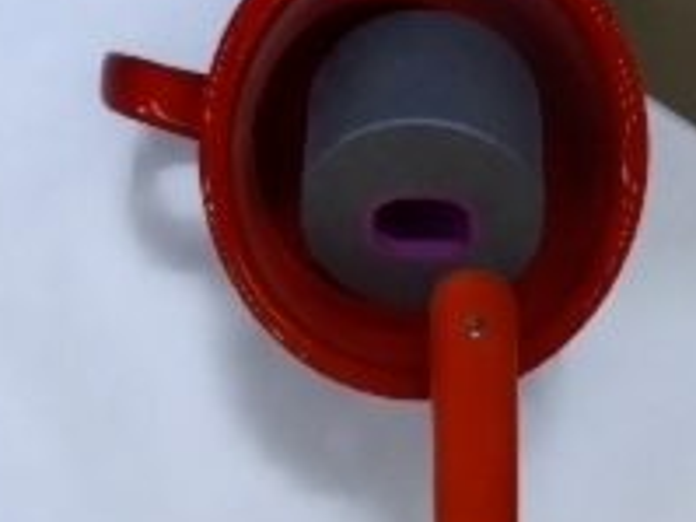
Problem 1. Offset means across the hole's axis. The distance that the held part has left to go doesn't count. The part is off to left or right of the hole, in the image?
Right

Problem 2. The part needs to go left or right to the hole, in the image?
Left

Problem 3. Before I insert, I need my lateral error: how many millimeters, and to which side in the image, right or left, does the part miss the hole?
11 mm, right

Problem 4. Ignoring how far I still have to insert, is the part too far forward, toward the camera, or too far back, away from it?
It's too far back.

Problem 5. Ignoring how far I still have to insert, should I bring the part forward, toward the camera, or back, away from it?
I should bring it forward.

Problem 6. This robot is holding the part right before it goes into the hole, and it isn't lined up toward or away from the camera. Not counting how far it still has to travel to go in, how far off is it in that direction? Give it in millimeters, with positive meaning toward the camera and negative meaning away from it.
-2 mm
